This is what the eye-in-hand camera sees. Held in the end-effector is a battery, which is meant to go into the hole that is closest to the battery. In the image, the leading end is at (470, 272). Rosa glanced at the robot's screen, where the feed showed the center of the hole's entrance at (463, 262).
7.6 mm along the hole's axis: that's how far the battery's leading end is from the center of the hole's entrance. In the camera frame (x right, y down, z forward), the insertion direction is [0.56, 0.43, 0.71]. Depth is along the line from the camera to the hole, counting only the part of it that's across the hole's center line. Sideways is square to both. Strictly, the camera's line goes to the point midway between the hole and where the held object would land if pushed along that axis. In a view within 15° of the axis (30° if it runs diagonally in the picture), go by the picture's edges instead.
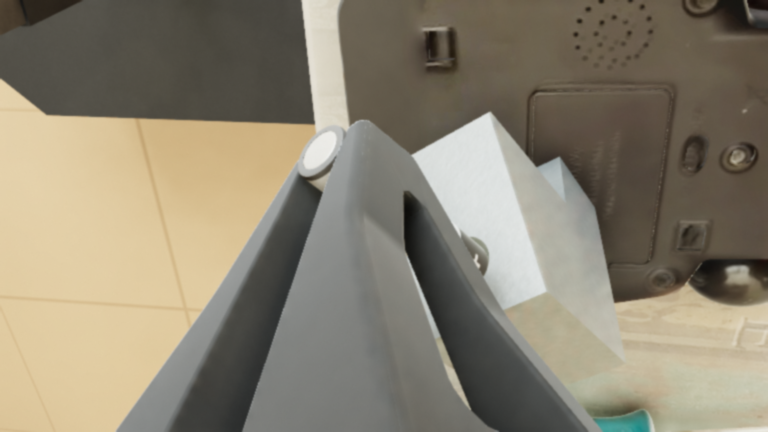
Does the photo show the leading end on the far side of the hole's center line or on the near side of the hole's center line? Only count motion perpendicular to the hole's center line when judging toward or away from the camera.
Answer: Near side

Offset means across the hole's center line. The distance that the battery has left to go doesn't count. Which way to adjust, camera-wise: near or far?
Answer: Far.

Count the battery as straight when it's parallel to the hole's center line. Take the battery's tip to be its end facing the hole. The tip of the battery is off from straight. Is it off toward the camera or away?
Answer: toward

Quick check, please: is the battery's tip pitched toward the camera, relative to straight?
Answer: Yes
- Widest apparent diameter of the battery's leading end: 50 px
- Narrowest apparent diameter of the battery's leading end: 35 px
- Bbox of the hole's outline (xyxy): [438, 236, 489, 290]
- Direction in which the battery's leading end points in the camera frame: [0.63, 0.50, 0.60]
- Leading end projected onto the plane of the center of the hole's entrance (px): (488, 285)
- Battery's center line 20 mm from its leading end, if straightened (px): (418, 230)
